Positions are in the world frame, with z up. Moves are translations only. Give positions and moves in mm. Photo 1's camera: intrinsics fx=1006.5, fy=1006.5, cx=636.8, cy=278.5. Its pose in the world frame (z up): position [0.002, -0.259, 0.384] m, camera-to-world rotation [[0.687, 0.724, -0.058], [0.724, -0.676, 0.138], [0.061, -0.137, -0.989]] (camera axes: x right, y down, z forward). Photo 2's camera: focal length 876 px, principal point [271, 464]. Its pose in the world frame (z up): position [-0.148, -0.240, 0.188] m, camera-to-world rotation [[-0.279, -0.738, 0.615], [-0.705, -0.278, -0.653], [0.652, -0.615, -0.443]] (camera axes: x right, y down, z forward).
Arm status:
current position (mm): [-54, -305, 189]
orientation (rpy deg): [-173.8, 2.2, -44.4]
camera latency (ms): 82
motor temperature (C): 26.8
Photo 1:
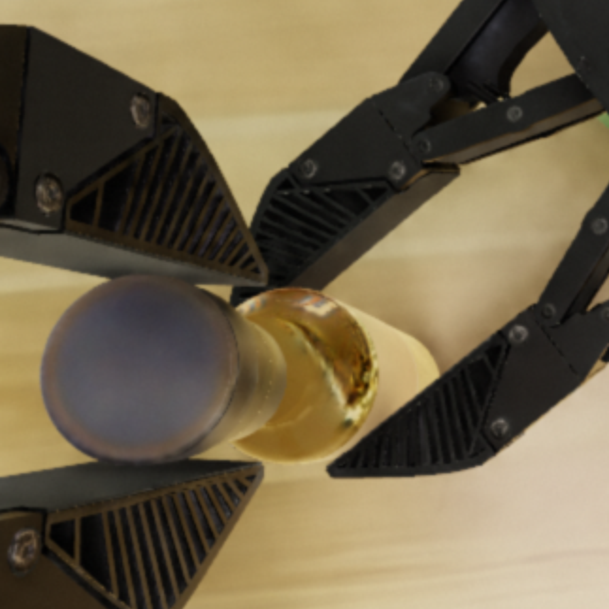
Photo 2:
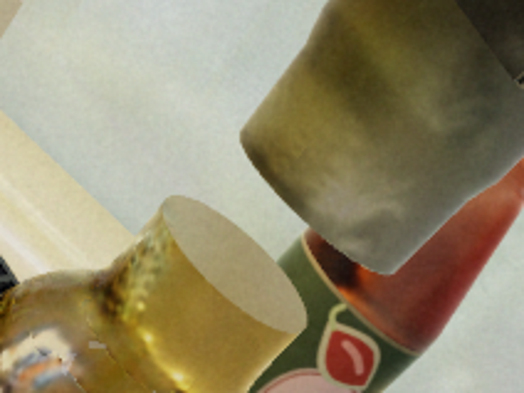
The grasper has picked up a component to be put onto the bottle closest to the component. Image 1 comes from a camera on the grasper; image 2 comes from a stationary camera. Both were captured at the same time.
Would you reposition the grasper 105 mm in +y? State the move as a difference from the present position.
[0, 105, 0]
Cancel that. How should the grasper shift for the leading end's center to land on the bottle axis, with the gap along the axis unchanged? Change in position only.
[0, 3, 0]
